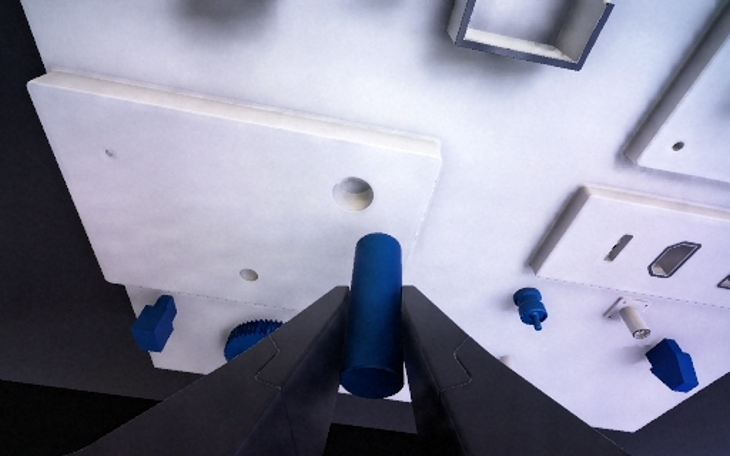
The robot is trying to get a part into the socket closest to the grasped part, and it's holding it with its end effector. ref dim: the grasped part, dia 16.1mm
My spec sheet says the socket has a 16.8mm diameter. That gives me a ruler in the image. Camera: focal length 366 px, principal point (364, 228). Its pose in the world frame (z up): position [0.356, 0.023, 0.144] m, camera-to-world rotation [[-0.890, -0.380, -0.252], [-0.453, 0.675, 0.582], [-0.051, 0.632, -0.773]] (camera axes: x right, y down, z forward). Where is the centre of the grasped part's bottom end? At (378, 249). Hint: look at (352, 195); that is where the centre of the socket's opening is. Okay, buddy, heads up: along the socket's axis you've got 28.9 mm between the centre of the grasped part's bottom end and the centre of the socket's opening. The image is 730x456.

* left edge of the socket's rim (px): (332, 193)
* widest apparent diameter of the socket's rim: 41 px
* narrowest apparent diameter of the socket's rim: 34 px
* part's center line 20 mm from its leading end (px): (376, 293)
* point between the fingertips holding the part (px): (380, 294)
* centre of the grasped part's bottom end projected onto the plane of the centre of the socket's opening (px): (380, 201)
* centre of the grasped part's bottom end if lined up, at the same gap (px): (346, 242)

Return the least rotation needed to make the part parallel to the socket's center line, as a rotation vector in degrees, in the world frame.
[0, -1, 0]

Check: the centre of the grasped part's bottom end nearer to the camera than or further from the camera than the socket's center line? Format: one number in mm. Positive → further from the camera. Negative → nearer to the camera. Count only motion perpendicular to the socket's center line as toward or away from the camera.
2.1

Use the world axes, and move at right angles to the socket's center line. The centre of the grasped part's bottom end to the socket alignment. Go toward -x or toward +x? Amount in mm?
11.3 mm +x

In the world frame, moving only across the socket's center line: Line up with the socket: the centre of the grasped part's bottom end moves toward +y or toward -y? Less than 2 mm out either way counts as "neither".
+y

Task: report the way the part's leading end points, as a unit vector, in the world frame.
[-0.01, 0.00, -1.00]
